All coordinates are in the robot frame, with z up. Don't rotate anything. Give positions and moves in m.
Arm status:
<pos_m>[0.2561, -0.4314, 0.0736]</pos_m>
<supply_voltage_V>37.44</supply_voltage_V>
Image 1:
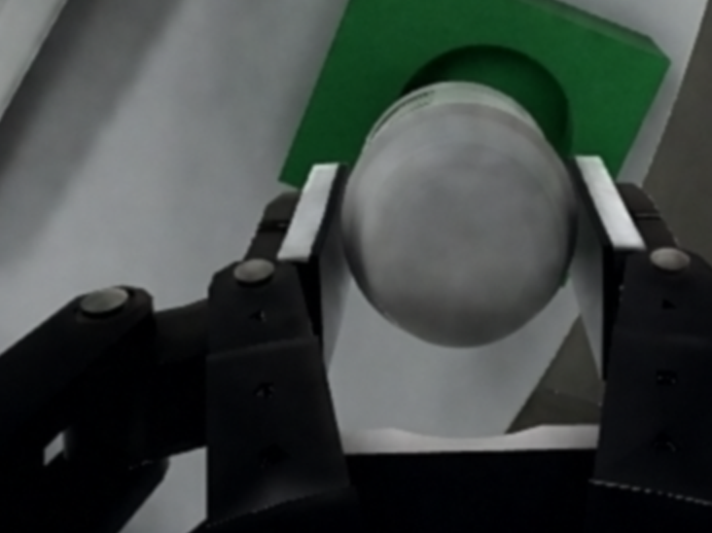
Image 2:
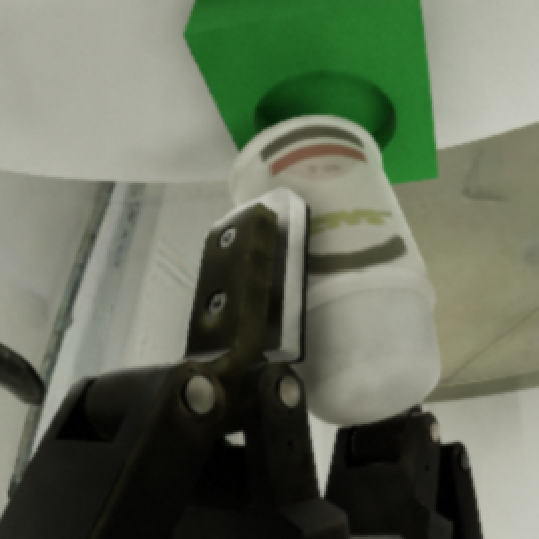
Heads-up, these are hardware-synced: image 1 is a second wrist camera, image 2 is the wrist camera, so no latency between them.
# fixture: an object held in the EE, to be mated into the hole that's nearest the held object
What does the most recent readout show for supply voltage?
37.44 V
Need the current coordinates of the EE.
[0.2561, -0.4314, 0.0736]
